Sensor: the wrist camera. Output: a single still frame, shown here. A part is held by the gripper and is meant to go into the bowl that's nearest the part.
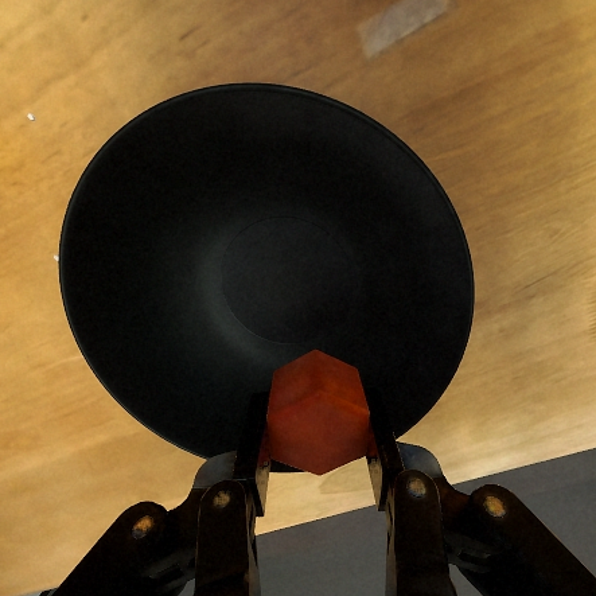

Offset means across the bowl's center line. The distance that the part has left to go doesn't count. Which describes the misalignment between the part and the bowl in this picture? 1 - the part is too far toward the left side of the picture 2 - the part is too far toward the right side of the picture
2

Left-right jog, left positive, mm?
25 mm

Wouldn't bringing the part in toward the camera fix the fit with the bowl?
Yes

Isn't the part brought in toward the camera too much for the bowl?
No

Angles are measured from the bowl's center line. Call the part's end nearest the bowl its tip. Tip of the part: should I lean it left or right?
Right.
